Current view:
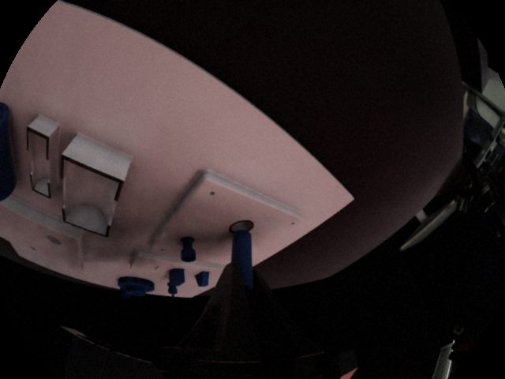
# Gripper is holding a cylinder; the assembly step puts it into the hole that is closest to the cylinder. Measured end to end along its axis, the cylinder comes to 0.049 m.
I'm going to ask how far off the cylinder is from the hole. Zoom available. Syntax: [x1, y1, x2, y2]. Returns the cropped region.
[210, 190, 310, 290]
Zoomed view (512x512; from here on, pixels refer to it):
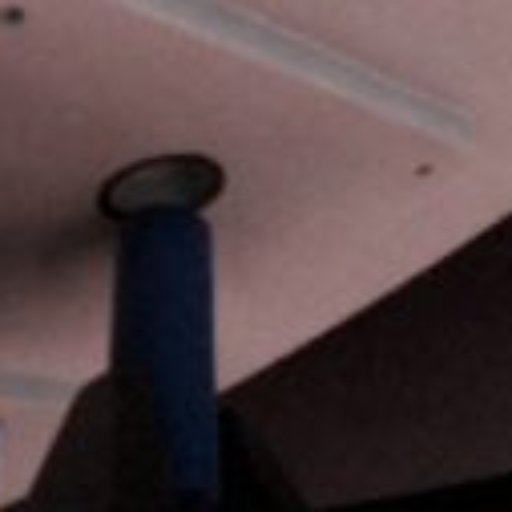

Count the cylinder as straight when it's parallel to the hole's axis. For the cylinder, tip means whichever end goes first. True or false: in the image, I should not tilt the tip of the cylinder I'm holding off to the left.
False

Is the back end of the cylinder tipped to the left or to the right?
left

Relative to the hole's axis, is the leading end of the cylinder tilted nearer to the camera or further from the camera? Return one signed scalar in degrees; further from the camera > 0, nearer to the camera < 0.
11

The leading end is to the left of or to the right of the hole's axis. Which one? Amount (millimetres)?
Left, 1 mm

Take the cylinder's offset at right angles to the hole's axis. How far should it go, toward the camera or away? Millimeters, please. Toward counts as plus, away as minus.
+4 mm

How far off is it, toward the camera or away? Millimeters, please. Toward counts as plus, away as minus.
-4 mm

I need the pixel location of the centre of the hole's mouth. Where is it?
(161, 191)

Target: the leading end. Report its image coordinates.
(163, 232)

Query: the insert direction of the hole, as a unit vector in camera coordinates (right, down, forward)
[-0.23, -0.72, 0.65]

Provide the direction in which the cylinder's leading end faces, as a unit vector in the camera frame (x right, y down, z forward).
[-0.03, -0.62, 0.79]

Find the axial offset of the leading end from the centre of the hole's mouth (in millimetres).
5 mm

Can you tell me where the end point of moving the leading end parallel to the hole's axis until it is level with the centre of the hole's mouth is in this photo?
(157, 205)

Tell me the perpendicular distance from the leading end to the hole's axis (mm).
4 mm
